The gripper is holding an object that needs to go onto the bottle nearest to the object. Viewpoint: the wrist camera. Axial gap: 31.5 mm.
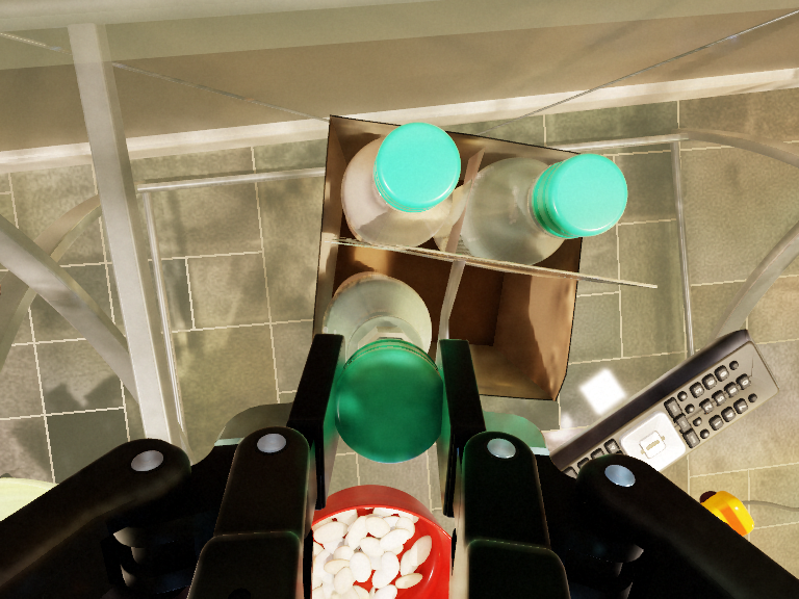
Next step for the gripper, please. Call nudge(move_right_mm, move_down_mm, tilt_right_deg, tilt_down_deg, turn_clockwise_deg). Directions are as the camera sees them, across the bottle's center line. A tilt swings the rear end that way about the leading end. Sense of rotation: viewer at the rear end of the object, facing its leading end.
nudge(2.1, 0.3, 5, 1, 0)
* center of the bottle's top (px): [389, 363]
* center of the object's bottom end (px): [390, 389]
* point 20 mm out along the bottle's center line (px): [394, 379]
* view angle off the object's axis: 14°
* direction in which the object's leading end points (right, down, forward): [-0.02, -0.08, 1.00]
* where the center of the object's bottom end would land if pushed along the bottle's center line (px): [382, 362]
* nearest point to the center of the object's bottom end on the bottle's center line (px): [398, 390]
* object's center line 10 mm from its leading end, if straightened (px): [393, 400]
